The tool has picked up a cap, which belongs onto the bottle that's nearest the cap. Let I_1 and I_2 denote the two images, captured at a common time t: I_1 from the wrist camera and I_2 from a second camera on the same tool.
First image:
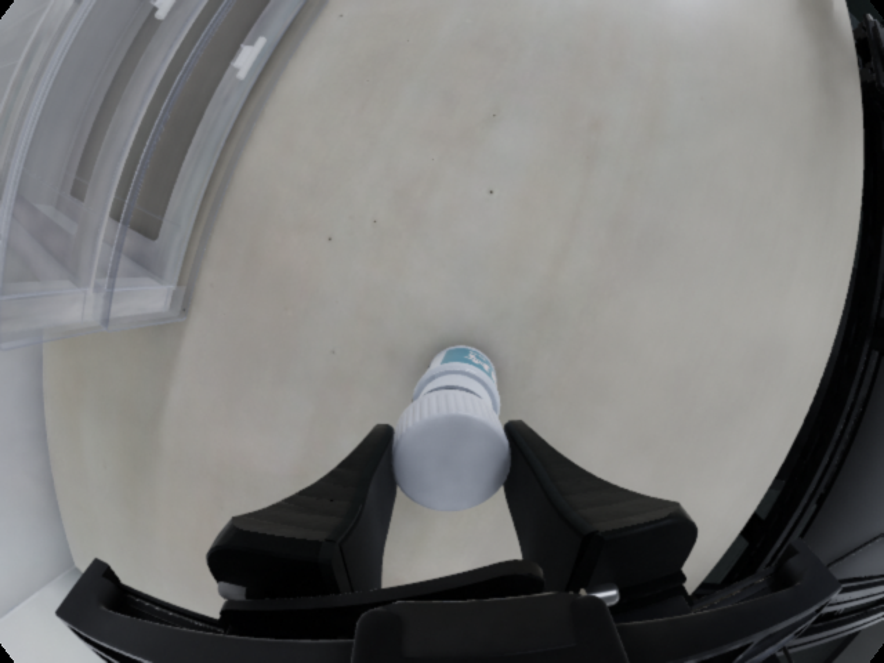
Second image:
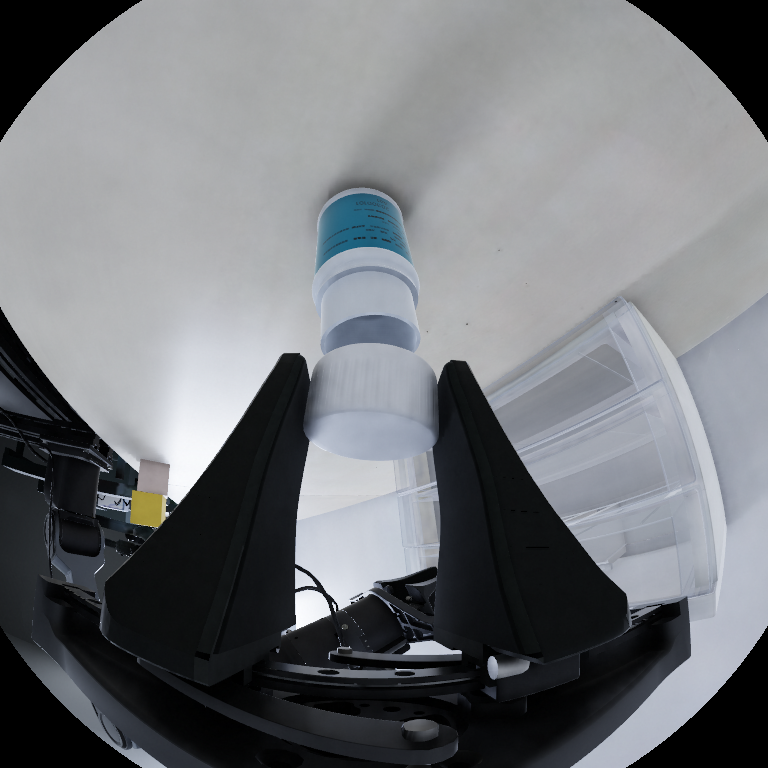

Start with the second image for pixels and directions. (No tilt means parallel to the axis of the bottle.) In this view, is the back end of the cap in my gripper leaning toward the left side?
Yes

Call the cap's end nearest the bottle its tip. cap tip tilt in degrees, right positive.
8

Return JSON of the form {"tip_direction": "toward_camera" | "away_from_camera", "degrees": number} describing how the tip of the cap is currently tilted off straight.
{"tip_direction": "away_from_camera", "degrees": 5}
